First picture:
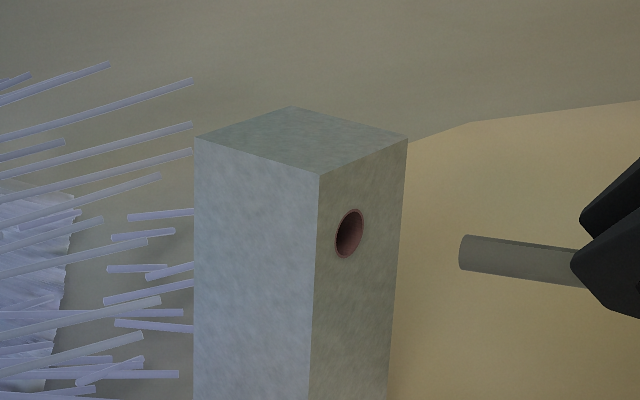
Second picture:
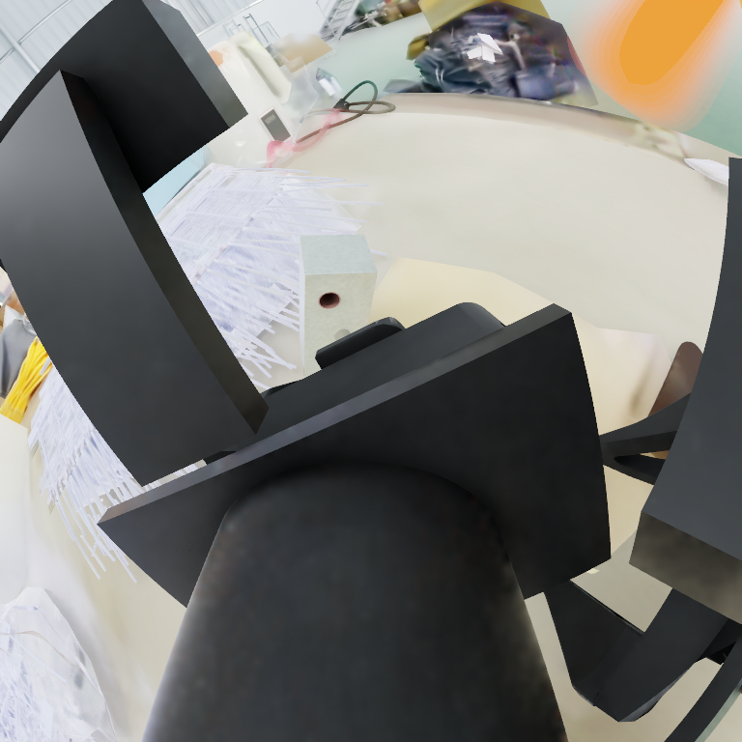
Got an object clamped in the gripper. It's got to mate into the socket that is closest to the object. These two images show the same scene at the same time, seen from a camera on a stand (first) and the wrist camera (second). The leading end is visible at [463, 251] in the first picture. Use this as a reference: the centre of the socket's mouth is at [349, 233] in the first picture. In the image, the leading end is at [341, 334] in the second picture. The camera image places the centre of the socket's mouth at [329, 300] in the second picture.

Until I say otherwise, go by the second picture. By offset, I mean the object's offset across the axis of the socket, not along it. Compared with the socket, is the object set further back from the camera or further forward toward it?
Further forward
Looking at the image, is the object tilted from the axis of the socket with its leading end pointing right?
no
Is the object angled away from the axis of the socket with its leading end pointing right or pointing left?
left
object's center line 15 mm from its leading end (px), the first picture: [530, 261]
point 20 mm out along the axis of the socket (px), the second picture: [334, 326]
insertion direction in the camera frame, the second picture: [-0.20, -0.79, 0.58]
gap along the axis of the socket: 29.0 mm
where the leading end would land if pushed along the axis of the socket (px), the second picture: [333, 295]
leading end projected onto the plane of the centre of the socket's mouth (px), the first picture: [355, 217]
